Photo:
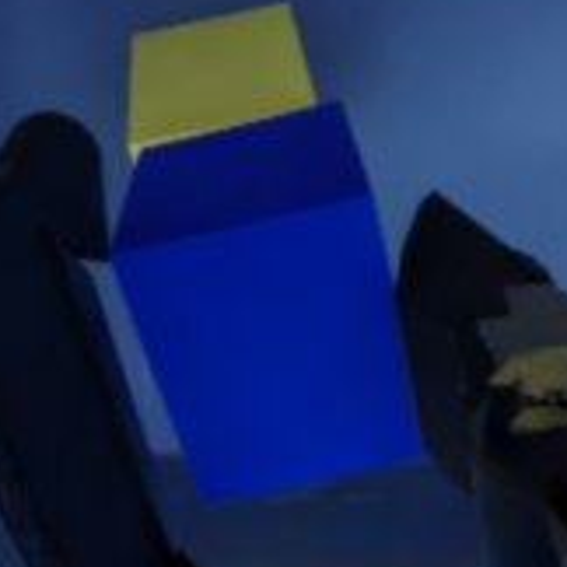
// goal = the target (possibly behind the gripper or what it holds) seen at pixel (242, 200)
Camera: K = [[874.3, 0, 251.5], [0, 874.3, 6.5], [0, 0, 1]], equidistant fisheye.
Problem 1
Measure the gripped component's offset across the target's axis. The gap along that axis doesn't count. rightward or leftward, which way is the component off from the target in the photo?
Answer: rightward
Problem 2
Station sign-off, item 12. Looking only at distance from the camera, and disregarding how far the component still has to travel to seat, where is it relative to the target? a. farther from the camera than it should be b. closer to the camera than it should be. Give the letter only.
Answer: b
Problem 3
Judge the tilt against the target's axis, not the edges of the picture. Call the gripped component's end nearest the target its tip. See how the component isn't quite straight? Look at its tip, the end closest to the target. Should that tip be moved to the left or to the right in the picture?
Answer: Left
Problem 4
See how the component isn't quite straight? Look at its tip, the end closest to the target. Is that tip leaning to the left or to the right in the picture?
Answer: Right
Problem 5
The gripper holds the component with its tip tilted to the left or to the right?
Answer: The tip is tilted to the right.
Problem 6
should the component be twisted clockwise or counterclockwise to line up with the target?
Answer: clockwise
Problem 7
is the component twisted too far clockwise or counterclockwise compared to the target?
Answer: counterclockwise
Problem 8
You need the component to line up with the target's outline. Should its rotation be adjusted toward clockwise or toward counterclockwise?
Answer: It should be adjusted toward clockwise.
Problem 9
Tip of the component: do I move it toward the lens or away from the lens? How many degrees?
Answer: Toward the lens, 16°
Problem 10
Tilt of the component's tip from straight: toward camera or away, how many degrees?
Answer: Away, 16°
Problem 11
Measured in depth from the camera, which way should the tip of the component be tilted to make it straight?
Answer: Toward the camera
